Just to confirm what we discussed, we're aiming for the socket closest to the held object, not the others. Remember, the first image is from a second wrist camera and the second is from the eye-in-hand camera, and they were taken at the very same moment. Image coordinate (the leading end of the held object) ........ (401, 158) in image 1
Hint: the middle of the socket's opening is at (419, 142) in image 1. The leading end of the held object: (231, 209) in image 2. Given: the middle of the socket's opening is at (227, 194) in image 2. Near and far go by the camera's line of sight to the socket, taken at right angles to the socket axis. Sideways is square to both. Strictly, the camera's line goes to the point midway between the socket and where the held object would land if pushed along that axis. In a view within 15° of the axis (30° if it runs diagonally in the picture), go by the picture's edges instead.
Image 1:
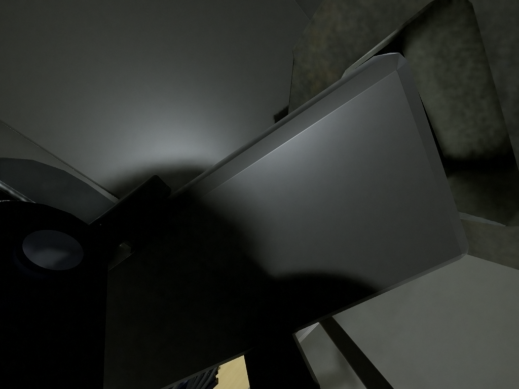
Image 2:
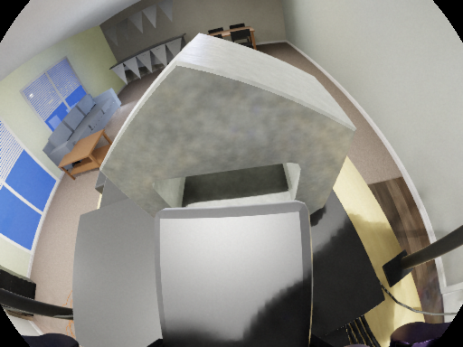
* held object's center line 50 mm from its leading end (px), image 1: (276, 229)
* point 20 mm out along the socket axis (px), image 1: (379, 179)
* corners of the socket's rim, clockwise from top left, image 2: (147, 182), (302, 160), (294, 203), (179, 215)
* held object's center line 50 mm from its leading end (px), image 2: (235, 311)
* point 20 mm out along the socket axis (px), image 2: (228, 235)
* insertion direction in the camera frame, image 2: [-0.02, -0.79, 0.61]
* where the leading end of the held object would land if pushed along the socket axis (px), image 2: (231, 196)
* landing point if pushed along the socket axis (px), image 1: (414, 147)
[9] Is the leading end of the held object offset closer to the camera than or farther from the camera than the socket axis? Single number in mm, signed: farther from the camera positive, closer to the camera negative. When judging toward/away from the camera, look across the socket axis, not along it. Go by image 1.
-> 2.5
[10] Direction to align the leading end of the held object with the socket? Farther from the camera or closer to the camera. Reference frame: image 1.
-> closer
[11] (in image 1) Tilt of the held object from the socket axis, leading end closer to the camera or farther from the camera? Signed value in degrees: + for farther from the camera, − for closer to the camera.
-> -14
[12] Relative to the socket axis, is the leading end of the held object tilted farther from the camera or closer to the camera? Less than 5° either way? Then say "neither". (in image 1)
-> closer
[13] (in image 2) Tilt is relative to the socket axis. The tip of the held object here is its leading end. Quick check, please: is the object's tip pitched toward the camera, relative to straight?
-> Yes
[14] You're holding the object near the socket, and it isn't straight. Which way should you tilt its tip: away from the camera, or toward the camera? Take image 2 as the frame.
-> away
